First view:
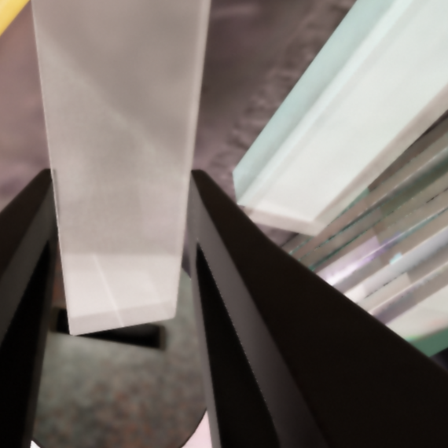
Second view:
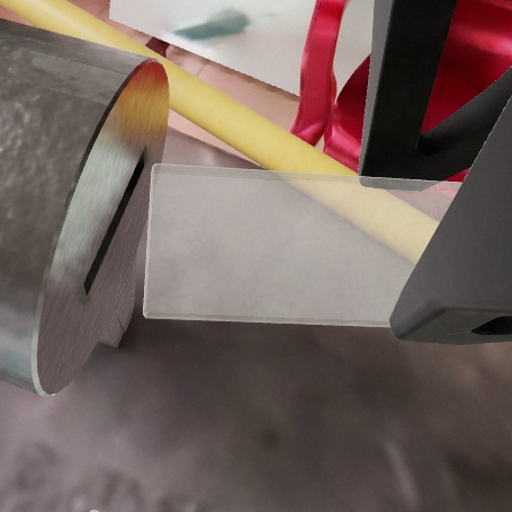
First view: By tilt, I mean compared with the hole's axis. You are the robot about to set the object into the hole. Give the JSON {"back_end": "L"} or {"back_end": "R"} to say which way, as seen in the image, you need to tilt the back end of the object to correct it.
{"back_end": "R"}

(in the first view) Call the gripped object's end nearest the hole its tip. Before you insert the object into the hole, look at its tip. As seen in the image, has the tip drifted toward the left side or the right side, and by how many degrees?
The right side, 17 degrees

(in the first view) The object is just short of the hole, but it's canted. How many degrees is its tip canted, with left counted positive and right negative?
-17°

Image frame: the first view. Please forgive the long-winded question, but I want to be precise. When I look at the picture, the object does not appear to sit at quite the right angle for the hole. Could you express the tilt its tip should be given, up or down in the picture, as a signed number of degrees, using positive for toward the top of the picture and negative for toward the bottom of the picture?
+5°

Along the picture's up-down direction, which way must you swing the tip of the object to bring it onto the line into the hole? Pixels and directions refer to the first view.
Upward

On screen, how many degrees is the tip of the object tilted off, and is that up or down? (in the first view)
5°, down

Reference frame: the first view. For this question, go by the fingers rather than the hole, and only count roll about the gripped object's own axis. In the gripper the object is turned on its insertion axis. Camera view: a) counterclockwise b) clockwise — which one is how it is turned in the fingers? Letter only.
a

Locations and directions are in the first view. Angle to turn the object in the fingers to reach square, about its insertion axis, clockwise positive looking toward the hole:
+10°

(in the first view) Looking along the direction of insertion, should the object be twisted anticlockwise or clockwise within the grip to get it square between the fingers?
clockwise

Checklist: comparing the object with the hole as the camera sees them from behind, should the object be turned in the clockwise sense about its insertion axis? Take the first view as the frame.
Yes

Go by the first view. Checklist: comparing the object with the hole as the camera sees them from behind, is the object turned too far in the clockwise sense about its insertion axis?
No

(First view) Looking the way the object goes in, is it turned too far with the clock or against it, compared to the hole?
Against it

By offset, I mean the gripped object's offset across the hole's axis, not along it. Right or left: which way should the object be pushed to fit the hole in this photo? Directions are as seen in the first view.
It should be pushed to the left.

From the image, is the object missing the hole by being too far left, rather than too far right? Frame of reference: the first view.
No
